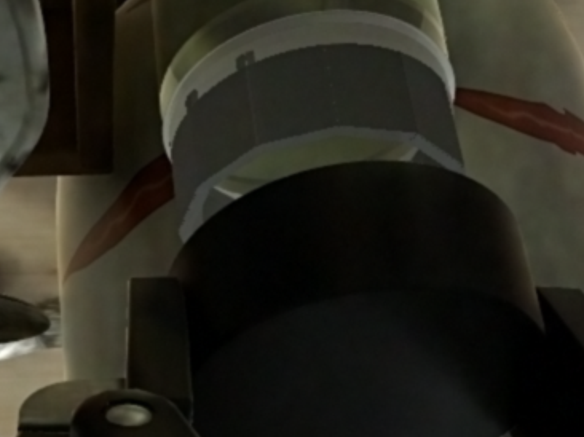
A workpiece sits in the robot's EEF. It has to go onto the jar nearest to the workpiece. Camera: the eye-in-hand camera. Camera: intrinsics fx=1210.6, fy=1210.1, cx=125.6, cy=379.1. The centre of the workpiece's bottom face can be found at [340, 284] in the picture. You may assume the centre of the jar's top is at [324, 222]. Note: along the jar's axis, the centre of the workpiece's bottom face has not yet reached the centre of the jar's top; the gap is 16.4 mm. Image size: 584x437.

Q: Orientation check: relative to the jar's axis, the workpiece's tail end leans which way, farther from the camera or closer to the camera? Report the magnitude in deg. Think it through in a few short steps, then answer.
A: If it were straight, the workpiece would be seen about 58° from end-on
It's seen about 52° from end-on
Its tail end leans 58 - 52 = 6° closer to the camera, so its leading end points farther from the camera
Answer: Closer, 6°
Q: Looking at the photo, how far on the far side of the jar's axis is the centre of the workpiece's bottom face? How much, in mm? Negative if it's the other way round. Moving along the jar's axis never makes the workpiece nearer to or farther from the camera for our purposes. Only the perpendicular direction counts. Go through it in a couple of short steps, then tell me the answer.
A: Leading end at [340, 284], jar at [324, 222]
Gap along the axis ≈ 16.4 mm
Pushed straight on, it lands at [325, 191]
Its miss has a component of 30.9 px closer to the camera
Scale that way ≈ 3.92 px/mm
Offset = 30.9 / 3.92 = 7.9 mm
Answer: -7.9
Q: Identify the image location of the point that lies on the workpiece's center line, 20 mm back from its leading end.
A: [360, 404]
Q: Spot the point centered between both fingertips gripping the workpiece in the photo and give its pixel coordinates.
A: [342, 339]
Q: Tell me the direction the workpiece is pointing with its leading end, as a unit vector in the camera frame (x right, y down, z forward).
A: [-0.03, -0.82, 0.57]
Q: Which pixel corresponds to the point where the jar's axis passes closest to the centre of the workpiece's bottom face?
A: [339, 314]
